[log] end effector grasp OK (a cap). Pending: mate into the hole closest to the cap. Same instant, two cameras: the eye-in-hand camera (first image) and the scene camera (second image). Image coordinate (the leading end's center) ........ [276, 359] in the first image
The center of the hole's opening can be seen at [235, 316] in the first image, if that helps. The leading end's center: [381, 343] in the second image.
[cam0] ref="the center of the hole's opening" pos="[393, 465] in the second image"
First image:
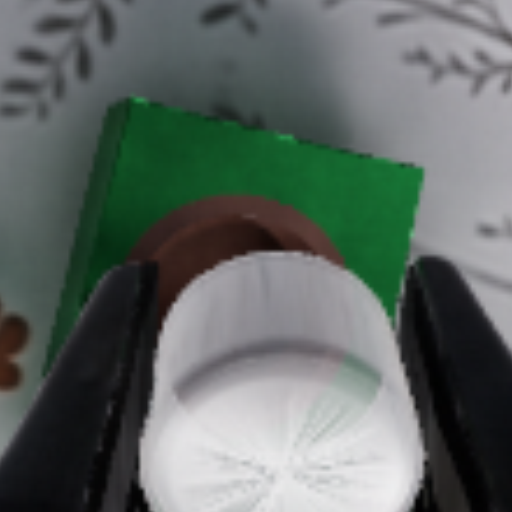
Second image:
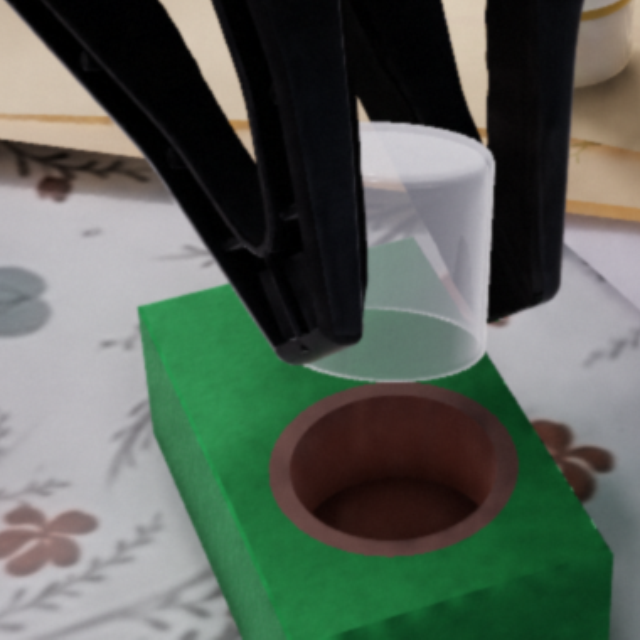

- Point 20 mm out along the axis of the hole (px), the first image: [280, 341]
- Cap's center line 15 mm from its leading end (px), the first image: [279, 421]
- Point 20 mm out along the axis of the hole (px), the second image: [389, 348]
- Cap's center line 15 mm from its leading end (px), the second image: [387, 229]
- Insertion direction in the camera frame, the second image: [-0.01, 0.79, 0.62]
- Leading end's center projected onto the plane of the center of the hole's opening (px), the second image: [385, 455]
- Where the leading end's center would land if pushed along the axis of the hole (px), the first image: [234, 333]
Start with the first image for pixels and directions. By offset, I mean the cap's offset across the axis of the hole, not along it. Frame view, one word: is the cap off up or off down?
down
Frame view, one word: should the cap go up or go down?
up
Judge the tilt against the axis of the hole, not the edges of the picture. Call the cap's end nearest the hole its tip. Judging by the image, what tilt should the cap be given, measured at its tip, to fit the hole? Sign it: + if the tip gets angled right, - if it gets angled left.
-14.6°
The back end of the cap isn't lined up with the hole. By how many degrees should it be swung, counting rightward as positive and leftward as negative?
+14.6°
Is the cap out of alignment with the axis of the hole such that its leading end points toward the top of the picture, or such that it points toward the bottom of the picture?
Up
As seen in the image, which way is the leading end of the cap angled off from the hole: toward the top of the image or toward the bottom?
top
